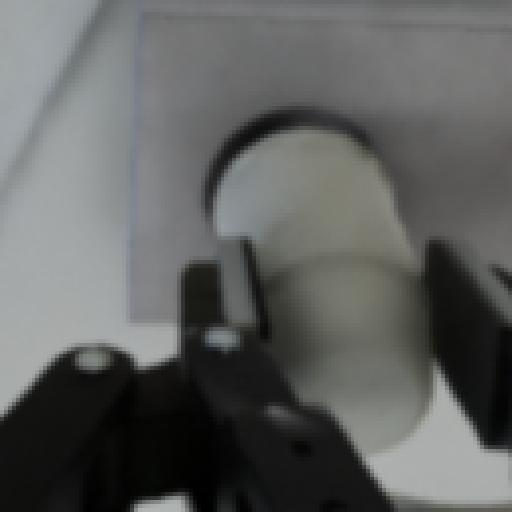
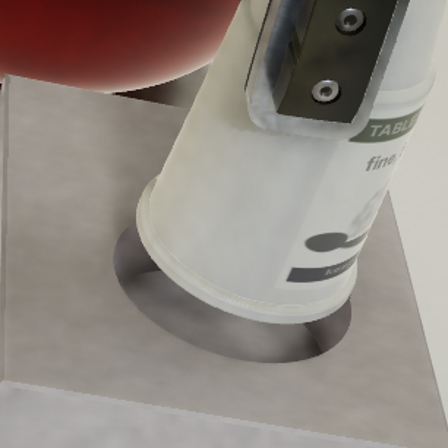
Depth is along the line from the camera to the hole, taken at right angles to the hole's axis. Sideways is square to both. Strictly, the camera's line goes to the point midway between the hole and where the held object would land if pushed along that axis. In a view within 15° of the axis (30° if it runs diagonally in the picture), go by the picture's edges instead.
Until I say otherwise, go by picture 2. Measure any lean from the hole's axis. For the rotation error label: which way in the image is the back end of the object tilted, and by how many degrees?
Right, 4°
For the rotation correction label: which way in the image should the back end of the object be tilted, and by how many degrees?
Left, 4°
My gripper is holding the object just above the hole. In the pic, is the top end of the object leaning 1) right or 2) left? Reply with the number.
1
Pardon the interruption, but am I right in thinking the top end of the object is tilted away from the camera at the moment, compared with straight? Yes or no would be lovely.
No
